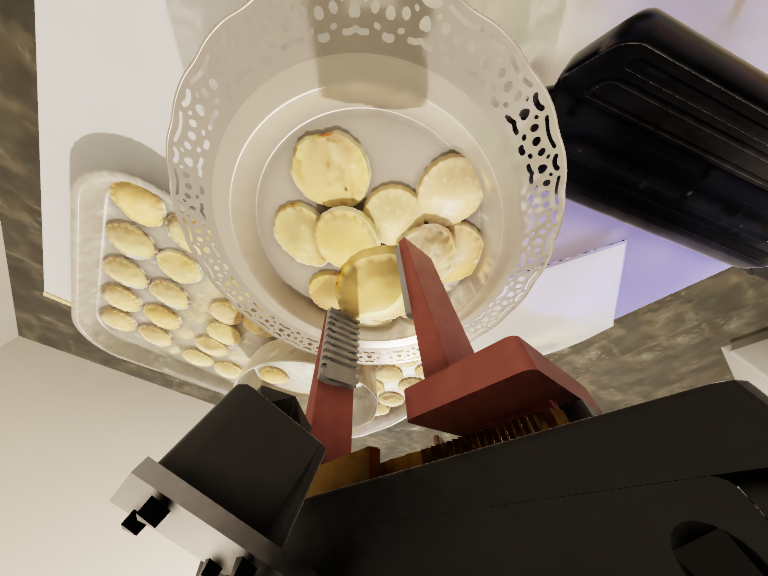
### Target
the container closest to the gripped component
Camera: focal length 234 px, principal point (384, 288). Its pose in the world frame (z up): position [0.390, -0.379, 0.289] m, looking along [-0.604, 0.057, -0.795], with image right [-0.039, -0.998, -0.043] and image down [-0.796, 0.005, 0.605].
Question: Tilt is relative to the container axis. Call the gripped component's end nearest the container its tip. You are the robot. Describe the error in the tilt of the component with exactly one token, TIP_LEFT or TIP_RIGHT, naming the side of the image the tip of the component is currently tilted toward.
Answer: TIP_LEFT
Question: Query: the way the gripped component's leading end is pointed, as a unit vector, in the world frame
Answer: [0.11, 0.11, -0.99]
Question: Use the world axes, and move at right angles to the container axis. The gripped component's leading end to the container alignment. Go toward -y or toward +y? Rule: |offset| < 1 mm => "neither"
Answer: +y
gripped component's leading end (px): (380, 288)
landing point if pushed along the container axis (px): (385, 235)
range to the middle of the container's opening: 19.5 cm
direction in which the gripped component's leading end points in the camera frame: [-0.07, -0.69, 0.72]
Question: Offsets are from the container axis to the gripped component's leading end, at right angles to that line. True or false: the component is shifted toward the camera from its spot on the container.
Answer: True
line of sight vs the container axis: 29°
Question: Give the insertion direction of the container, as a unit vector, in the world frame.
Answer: [0.00, 0.00, -1.00]
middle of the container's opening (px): (359, 247)
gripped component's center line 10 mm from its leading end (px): (381, 301)
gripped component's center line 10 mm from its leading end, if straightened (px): (379, 299)
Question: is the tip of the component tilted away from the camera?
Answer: no
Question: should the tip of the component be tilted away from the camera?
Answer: yes
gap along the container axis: 6.83 cm
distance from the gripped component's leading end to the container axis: 2.40 cm
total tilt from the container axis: 9°
